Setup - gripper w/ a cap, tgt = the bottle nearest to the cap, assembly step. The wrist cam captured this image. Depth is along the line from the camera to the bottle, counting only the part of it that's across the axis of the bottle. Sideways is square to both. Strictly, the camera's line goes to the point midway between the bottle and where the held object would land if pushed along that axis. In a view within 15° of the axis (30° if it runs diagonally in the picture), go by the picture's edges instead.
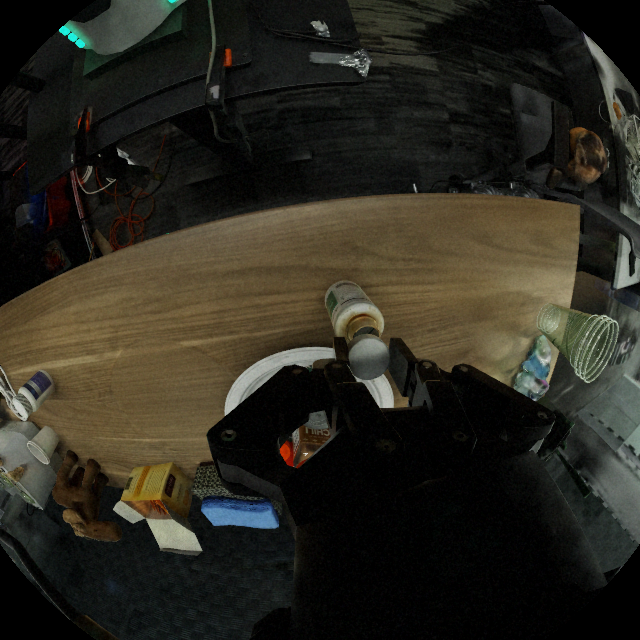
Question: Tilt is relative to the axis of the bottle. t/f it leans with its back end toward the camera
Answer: true

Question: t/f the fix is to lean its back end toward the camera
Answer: false
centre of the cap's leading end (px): (365, 354)

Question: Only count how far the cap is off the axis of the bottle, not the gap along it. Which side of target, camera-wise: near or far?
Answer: Near.

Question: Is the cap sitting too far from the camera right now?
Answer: No
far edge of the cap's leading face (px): (375, 372)
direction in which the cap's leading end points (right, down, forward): [-0.03, -0.15, 0.99]
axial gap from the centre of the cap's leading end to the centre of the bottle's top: 31.7 mm
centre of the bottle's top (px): (366, 338)
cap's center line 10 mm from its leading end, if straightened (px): (369, 363)
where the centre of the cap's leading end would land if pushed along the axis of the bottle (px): (354, 333)
